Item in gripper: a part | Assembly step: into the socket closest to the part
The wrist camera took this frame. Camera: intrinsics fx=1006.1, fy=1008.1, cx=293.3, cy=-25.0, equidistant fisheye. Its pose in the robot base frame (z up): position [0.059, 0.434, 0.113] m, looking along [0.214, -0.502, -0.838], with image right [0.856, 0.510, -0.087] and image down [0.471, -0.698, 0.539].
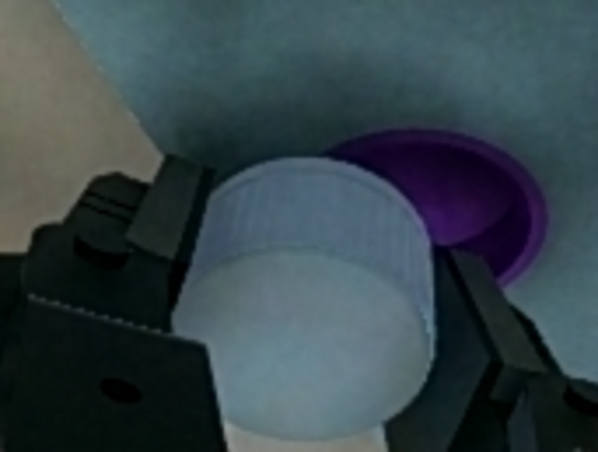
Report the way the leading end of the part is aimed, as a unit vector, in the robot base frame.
[0.12, -0.21, -0.97]
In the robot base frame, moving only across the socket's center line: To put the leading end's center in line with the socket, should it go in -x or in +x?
+x
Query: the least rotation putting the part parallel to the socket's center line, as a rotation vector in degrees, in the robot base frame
[12, 7, 0]
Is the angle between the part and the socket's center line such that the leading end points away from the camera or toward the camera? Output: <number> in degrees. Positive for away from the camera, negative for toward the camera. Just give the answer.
+14
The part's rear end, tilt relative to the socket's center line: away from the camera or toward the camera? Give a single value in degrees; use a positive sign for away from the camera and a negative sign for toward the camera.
-14
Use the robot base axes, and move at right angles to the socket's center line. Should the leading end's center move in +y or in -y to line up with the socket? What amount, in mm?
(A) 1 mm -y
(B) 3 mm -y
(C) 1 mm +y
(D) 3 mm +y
D
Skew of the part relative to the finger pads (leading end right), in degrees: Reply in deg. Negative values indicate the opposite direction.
0
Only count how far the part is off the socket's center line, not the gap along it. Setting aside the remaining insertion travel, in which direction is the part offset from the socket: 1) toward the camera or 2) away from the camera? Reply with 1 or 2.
1
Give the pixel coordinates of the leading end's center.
(309,262)
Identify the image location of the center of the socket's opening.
(412,229)
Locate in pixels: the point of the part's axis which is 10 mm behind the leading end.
(303,310)
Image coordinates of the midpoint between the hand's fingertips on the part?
(299,292)
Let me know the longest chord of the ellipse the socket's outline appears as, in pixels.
237
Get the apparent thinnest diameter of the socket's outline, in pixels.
161
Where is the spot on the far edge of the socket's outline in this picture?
(405,303)
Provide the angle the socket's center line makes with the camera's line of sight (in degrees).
47
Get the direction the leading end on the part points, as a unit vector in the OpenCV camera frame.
[0.08, -0.32, 0.94]
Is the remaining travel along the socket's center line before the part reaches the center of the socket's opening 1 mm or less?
no
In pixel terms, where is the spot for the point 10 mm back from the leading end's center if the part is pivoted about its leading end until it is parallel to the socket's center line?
(302,324)
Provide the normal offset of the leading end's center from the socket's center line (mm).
14
